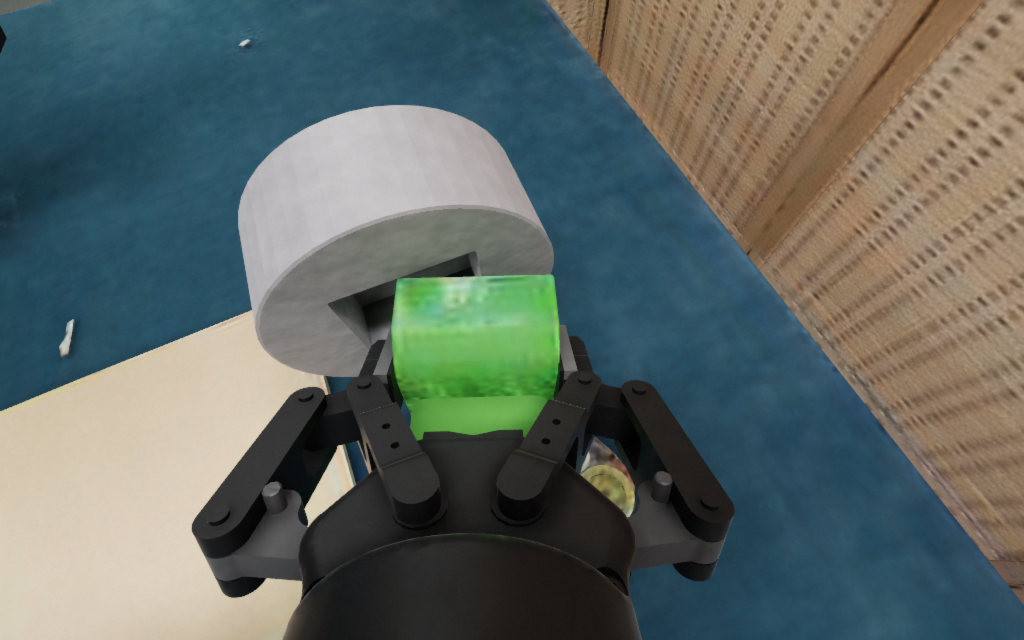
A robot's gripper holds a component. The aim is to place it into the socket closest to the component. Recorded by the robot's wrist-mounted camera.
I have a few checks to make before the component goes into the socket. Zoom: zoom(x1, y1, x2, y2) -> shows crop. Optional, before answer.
zoom(210, 120, 660, 570)
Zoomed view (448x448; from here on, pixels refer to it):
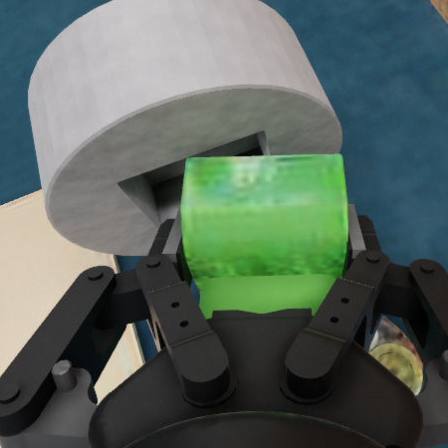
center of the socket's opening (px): (209, 188)

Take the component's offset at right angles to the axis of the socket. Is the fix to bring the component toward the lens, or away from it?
Away from the lens, 2.9 mm.

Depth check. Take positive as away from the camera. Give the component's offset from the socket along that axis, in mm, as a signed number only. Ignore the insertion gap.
-2.9
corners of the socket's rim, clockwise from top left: (116, 182), (264, 129), (279, 192), (164, 235)

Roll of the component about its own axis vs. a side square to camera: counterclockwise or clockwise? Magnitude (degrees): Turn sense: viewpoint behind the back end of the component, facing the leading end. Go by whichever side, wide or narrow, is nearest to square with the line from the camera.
counterclockwise, 2.5°

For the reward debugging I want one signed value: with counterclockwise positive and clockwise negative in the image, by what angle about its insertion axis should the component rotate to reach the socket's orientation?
5.7°

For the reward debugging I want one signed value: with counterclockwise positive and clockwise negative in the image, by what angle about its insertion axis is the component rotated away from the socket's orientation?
-5.7°
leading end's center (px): (267, 196)
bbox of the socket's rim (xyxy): [116, 129, 279, 235]
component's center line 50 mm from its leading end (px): (268, 302)
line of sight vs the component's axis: 56.4°
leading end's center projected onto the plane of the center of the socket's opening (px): (256, 168)
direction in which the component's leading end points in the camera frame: [-0.04, -0.84, 0.55]

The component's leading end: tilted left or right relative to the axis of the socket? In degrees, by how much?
right, 18.2°

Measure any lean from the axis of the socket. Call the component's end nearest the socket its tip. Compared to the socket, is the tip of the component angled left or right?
Right.
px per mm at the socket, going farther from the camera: 1.0

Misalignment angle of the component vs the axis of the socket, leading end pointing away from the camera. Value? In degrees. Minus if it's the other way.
8.7
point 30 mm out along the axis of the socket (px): (228, 245)
